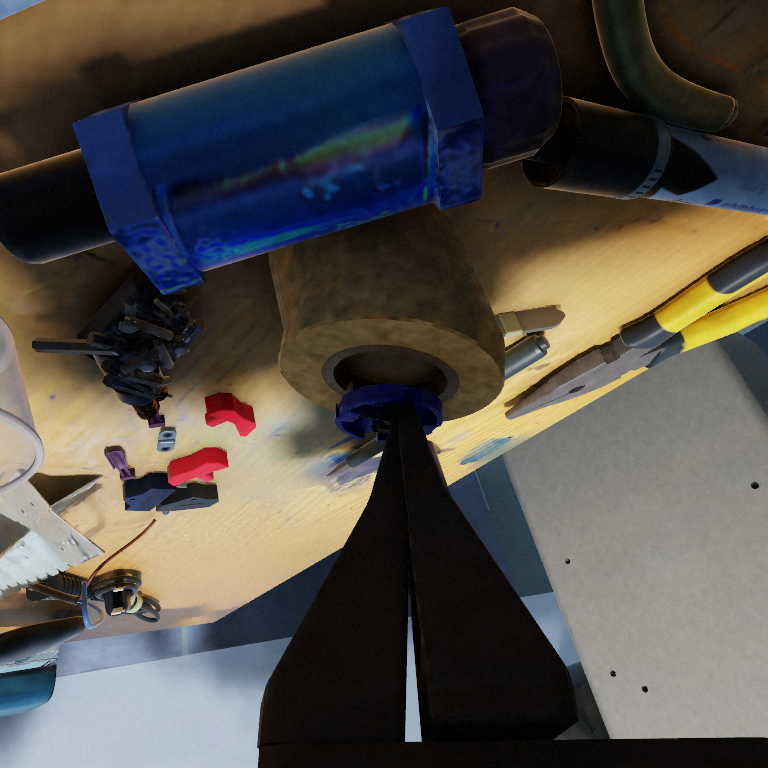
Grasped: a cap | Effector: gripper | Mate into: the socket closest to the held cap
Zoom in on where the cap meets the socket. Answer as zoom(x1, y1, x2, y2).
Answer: zoom(310, 280, 530, 500)
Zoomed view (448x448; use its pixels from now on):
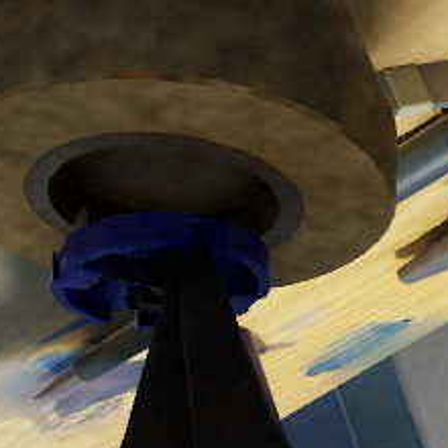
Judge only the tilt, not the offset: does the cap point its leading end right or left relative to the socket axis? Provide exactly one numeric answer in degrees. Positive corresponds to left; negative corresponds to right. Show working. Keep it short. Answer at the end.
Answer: Leading end at [159, 226]
10 mm back along its center line: [161, 298]
If it were straight, that would be at [152, 298]
The difference has a component of 8.9 px right
At about 8.14 px/mm, that's 8.9 / 8.14 = 1.1 mm
Its tail end leans asin(1.1 / 10) = 6° that way, so its leading end points left
=> 6
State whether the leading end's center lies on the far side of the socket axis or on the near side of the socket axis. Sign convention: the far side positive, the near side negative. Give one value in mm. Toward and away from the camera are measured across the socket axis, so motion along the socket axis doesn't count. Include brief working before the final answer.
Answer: Leading end at [159, 226], socket at [163, 204]
Gap along the axis ≈ 2.9 mm
Pushed straight in, it lands at [162, 206]
Its miss has a component of 1.9 px to the far side
Scale that way ≈ 3.57 px/mm
Offset = 1.9 / 3.57 = 0.5 mm
=> 0.5
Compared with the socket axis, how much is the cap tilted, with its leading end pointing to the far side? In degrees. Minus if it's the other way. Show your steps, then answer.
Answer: If it were straight, the cap would be seen about 64° from end-on
It's seen about 63° from end-on
Its tail end leans 64 - 63 = 1° to the near side, so its leading end points to the far side
=> 1
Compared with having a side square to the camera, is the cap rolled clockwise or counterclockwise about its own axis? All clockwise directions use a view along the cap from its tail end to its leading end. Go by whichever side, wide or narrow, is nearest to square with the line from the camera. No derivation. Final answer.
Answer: clockwise
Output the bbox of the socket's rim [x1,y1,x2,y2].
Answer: [47, 145, 279, 254]
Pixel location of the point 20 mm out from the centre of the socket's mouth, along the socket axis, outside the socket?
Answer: [147, 351]
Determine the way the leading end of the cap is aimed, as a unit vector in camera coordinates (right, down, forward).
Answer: [-0.01, -0.89, 0.46]
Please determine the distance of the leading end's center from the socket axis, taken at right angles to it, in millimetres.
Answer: 0.6
